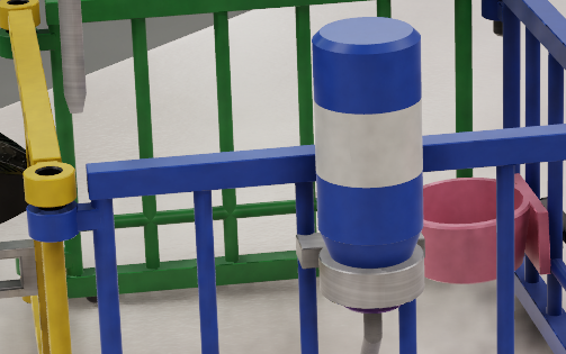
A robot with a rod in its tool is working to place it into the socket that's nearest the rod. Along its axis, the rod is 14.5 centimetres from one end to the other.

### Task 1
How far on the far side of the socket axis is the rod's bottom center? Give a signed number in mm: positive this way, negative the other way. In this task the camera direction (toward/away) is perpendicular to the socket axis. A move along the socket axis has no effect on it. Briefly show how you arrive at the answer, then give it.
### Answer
Bottom at (76, 112), socket at (49, 170)
Gap along the axis ≈ 15.9 mm
Pushed straight in, it lands at (80, 168)
Its miss has a component of 0.3 px away from the camera
Scale that way ≈ 1.28 px/mm
Offset = 0.3 / 1.28 = 0.2 mm
Final answer: 0.2
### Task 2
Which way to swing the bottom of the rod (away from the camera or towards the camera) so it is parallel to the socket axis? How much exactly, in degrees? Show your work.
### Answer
If it were straight, the rod would be seen about 71° from end-on
It's seen about 83° from end-on
Its upper end leans 83 - 71 = 12° away from the camera, so its bottom points towards the camera
Final answer: 12° away
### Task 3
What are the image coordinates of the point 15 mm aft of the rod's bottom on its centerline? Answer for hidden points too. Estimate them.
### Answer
(72, 56)
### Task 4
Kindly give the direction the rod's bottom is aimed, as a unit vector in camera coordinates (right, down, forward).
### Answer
[0.06, 0.99, 0.15]
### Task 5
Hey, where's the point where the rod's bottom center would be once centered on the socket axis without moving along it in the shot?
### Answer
(44, 115)
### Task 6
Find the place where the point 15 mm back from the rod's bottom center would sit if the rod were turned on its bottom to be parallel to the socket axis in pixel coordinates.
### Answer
(72, 59)
